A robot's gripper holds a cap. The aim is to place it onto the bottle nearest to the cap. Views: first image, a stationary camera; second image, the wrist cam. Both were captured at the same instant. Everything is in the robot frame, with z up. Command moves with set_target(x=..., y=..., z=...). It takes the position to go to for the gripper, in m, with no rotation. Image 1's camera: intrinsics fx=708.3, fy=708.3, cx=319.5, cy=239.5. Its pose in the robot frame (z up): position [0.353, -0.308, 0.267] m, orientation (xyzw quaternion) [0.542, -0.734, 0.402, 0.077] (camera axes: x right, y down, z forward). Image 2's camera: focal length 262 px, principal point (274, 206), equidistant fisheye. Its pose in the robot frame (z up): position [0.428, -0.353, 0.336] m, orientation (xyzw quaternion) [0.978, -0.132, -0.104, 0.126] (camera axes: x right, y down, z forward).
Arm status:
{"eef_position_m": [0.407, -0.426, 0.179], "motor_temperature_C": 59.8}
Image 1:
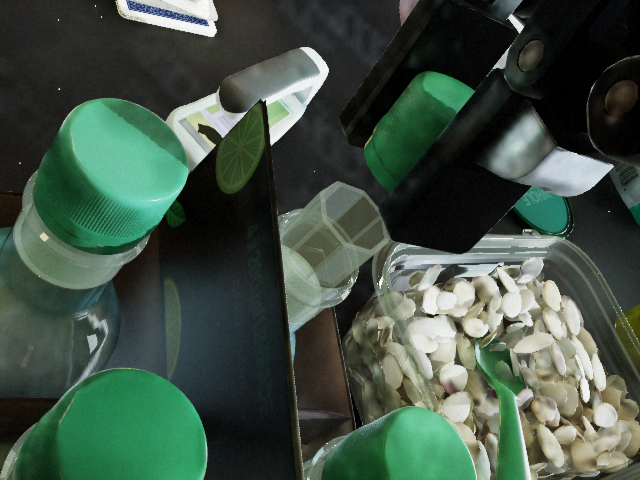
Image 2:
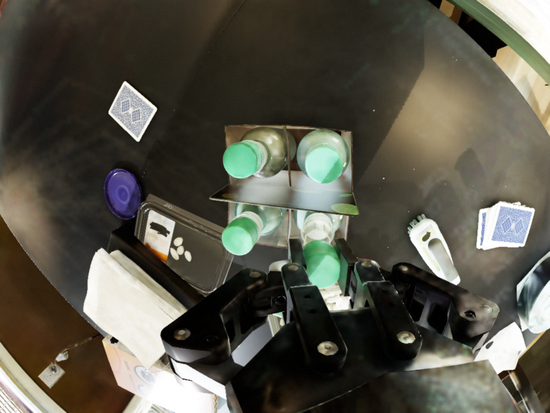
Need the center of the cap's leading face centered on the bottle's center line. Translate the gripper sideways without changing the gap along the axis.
set_target(x=0.407, y=-0.423, z=0.179)
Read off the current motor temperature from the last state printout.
59.8 C
